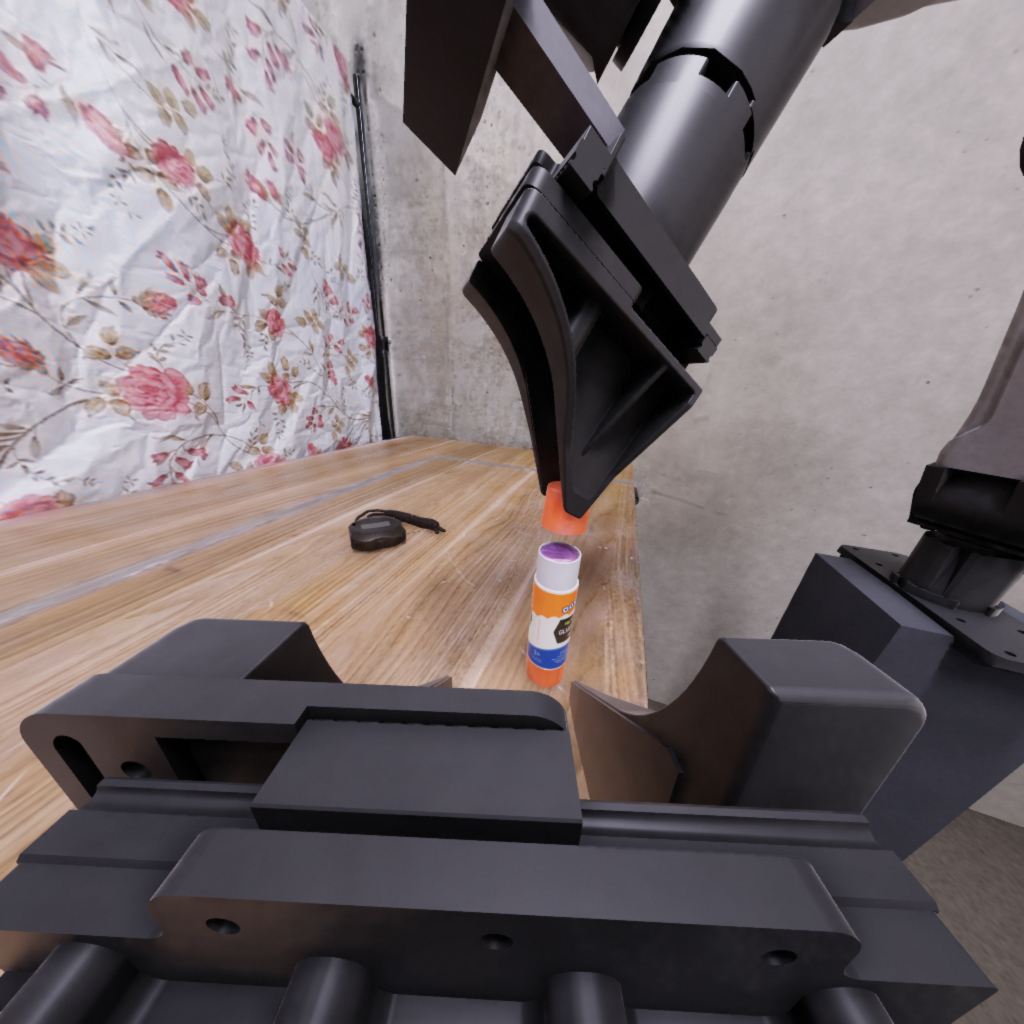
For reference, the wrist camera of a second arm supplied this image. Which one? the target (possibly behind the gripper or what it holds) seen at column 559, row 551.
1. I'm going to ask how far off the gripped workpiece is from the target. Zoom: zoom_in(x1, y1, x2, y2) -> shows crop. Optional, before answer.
zoom_in(500, 480, 600, 580)
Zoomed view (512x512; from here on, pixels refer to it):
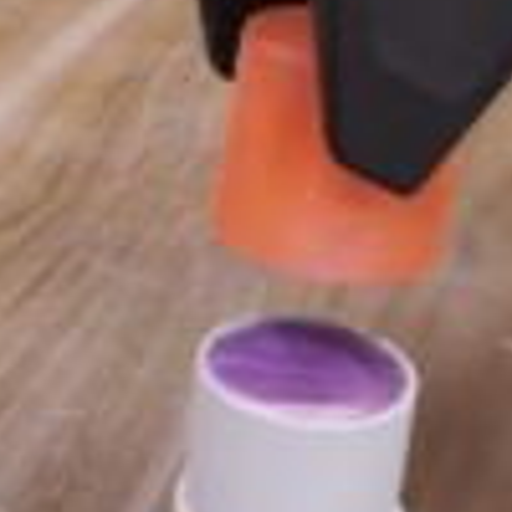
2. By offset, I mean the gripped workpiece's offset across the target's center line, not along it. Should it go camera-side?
Yes.
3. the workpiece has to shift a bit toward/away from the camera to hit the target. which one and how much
toward, 13.9 mm
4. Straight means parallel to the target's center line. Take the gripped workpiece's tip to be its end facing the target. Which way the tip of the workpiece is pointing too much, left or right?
It points too much to the left.
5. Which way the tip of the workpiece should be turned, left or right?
It should be turned to the right.
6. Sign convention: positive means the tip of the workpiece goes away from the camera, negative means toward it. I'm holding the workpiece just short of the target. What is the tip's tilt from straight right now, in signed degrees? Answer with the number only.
-3
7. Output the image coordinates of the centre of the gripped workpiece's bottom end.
[322, 235]
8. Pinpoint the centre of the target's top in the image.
[306, 366]
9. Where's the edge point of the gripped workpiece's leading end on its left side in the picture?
[209, 214]
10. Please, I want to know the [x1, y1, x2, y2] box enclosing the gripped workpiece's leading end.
[209, 191, 438, 286]
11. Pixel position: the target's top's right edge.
[418, 382]
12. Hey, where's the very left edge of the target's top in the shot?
[197, 349]
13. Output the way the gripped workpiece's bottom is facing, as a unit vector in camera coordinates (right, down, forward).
[-0.12, 0.93, 0.35]
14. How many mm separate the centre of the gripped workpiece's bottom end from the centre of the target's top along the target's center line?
9.8 mm
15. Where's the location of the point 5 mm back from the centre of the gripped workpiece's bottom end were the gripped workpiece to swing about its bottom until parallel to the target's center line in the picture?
[327, 197]
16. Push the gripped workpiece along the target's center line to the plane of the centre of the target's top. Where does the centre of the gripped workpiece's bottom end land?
[312, 308]
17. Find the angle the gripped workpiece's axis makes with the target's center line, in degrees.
5
